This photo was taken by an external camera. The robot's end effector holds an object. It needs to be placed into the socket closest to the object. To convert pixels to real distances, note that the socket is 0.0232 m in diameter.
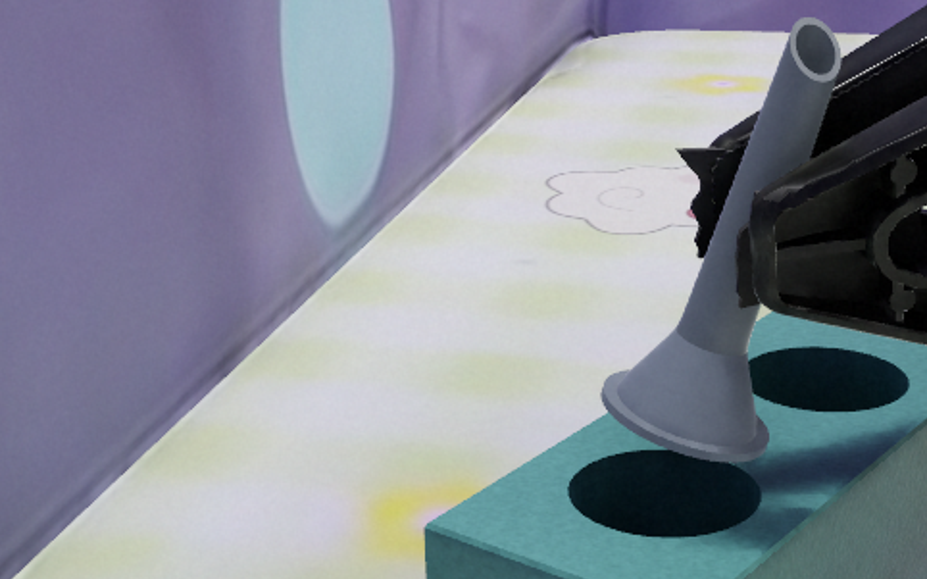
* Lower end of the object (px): [683, 418]
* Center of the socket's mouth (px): [663, 491]
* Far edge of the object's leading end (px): [683, 385]
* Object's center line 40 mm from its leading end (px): [798, 98]
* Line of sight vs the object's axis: 67.6°
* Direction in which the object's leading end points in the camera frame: [-0.25, 0.89, 0.39]
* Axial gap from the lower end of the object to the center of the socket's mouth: 10.2 mm
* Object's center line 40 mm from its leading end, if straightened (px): [691, 84]
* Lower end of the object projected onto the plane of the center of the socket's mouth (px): [681, 495]

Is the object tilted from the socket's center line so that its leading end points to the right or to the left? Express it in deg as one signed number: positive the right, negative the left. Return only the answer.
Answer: -16.7

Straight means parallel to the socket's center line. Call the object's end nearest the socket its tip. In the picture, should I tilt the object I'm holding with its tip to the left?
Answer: No
